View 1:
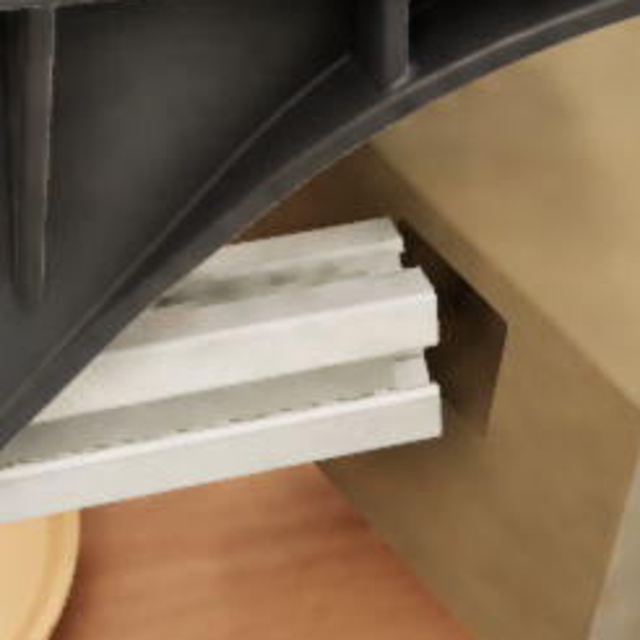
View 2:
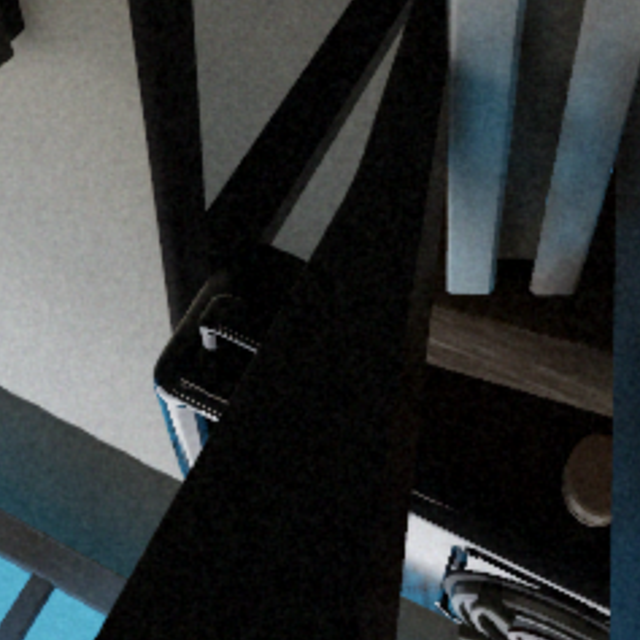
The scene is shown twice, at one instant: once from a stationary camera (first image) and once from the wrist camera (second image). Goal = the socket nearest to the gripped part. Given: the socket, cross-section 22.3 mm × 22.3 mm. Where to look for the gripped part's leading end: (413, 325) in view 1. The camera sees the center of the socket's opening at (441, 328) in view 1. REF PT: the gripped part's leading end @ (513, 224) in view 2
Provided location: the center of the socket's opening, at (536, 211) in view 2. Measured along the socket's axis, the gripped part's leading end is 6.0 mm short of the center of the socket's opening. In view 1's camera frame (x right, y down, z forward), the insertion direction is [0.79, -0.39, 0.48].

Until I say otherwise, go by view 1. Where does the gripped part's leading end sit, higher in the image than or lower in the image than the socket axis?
higher
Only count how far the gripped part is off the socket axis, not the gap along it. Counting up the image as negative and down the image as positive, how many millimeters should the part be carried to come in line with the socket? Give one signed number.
+1.9 mm
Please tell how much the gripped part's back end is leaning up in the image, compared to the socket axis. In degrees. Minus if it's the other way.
15
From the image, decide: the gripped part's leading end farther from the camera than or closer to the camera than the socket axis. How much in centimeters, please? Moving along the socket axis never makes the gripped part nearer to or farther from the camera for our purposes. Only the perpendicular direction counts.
closer, 0.42 cm
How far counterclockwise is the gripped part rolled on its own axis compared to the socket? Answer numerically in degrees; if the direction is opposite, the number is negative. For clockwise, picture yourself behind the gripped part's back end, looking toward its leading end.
18
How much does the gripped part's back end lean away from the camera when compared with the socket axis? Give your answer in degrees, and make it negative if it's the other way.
15
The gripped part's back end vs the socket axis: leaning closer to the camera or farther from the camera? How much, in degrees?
farther, 15 degrees
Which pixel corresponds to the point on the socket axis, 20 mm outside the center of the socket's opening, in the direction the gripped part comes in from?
(316, 389)
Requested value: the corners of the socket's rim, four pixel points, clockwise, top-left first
(399, 213), (509, 323), (484, 441), (379, 333)
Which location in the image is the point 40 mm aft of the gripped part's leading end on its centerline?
(101, 385)
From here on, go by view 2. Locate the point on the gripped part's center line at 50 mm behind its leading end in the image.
(533, 78)
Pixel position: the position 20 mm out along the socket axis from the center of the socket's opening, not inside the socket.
(500, 160)
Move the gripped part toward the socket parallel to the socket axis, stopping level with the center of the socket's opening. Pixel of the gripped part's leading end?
(524, 238)
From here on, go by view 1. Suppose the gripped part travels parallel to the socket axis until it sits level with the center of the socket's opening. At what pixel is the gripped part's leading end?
(450, 307)
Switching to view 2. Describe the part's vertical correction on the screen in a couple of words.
Move it up
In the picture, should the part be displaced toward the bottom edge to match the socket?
No
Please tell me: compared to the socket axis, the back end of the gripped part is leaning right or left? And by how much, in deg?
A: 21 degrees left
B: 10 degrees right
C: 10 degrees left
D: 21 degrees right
D
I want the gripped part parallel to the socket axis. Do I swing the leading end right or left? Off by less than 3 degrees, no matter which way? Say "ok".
right
